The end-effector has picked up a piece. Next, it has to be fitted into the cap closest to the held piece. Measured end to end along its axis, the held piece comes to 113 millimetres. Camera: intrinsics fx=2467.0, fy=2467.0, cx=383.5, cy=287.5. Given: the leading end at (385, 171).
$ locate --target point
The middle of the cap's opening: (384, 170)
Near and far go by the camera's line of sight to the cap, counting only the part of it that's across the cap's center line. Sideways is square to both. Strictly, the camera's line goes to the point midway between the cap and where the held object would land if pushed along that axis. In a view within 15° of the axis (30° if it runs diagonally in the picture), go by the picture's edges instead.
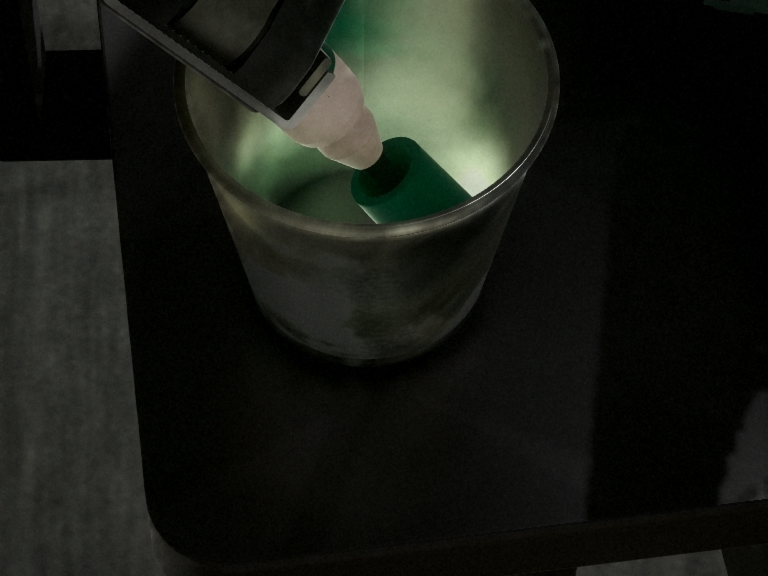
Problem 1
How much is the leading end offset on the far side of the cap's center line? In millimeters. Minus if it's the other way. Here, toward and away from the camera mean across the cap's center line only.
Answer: -5.5
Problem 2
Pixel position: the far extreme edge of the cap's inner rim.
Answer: (371, 156)
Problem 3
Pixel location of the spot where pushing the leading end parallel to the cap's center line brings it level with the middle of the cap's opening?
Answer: (396, 183)
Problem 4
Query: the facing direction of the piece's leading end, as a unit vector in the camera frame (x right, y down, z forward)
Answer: [0.53, 0.53, 0.66]
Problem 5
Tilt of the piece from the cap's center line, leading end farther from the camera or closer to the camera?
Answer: Farther
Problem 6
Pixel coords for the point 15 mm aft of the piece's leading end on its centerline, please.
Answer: (343, 126)
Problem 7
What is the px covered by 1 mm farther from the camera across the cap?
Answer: 3.2
